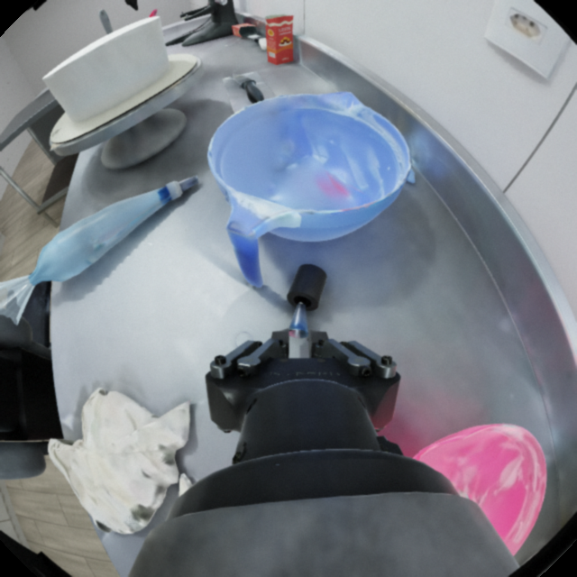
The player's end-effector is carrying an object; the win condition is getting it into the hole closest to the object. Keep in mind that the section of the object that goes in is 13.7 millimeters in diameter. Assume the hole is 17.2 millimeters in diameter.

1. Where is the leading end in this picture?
(301, 303)
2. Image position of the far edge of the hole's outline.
(300, 306)
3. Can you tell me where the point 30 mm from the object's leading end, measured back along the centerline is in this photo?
(298, 333)
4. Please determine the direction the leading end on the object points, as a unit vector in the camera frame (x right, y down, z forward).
[0.12, -0.83, 0.55]
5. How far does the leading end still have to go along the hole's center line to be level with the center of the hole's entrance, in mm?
1.7 mm
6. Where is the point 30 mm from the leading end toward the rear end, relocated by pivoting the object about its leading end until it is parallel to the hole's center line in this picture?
(291, 331)
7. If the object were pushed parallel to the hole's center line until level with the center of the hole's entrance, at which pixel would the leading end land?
(302, 301)
